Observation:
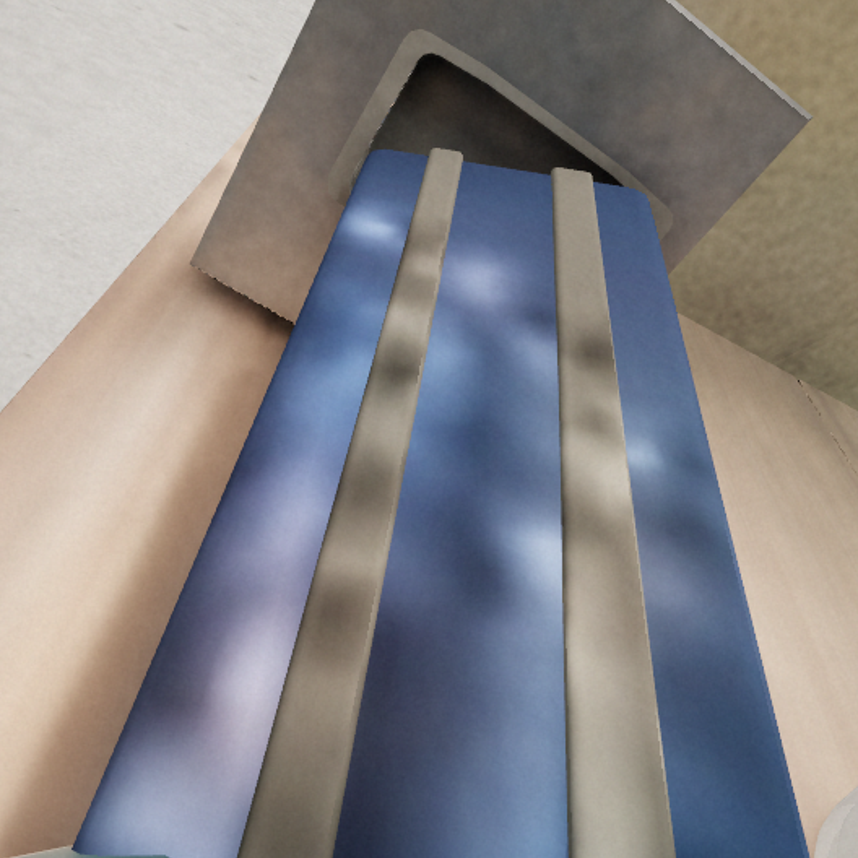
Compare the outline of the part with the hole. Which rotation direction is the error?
Counterclockwise
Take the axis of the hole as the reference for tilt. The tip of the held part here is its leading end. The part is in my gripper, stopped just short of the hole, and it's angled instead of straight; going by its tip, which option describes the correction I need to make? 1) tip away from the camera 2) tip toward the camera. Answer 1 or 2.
1
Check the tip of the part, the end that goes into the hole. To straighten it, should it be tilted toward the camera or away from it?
Away from it
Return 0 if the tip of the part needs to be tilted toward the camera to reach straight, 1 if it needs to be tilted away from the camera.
1
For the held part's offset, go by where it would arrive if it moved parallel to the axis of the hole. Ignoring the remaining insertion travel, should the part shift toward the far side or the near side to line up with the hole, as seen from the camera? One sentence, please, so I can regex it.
It should shift toward the near side.
